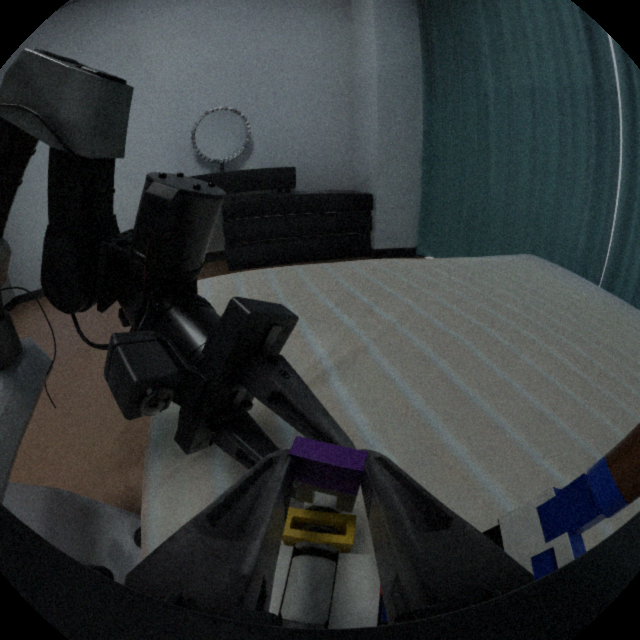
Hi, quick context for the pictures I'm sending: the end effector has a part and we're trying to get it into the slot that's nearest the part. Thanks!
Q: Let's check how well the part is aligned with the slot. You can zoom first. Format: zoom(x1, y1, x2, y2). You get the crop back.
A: zoom(260, 430, 380, 550)
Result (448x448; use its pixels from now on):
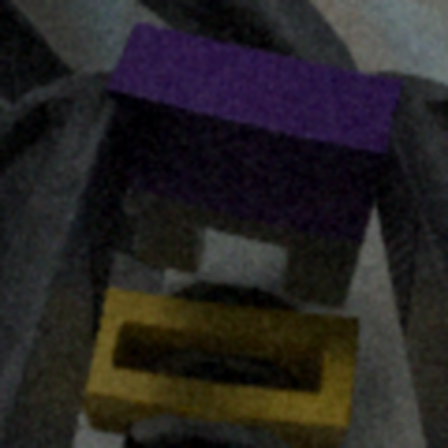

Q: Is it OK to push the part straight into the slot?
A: No. Twist the part 8° counterclockwise, as seen from its top. Shift the part 2.5 mm left and 6.9 mm closer to the camera. Then push it straight in.

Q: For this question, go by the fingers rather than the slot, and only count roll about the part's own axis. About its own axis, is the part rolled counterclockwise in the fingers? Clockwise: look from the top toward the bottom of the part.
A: No
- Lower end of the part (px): x=242, y=281
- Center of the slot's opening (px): x=219, y=359
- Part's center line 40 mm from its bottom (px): x=255, y=101
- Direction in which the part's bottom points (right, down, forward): [-0.01, 0.88, 0.48]
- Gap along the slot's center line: 9.4 mm
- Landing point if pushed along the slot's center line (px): x=241, y=309
